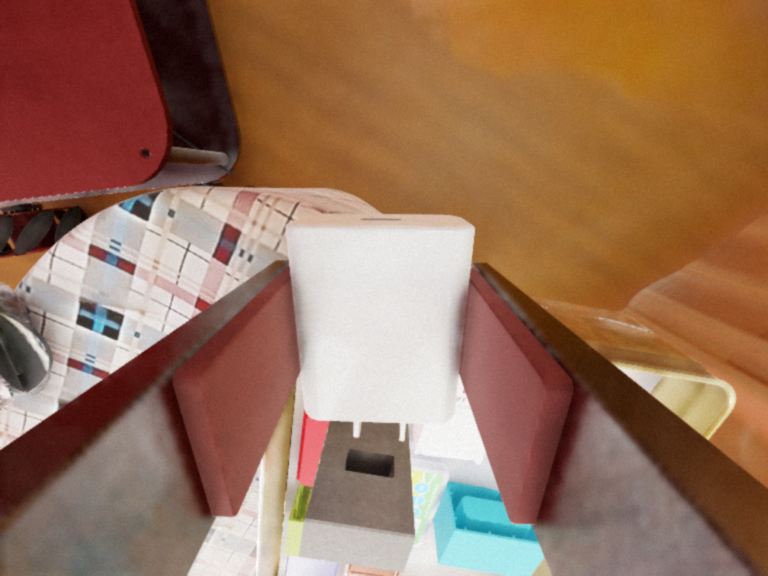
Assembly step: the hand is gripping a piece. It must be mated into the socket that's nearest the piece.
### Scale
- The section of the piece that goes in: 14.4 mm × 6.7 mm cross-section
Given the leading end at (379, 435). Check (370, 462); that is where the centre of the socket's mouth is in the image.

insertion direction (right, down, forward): [-0.19, 0.92, 0.35]
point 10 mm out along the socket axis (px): (376, 439)
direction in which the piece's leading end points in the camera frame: [-0.01, 0.94, 0.35]
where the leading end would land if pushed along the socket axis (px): (369, 476)
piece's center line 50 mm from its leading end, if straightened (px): (419, 271)
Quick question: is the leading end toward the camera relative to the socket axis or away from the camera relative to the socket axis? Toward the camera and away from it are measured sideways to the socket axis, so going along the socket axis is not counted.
toward
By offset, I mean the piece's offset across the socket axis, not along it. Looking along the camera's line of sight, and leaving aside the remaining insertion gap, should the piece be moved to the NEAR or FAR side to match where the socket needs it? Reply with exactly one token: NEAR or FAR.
FAR
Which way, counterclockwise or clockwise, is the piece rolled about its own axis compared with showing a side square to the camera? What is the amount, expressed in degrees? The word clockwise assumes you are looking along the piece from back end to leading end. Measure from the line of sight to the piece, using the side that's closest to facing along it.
clockwise, 4.7 degrees
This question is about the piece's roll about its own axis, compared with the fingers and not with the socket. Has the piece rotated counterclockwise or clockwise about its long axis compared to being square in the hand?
clockwise
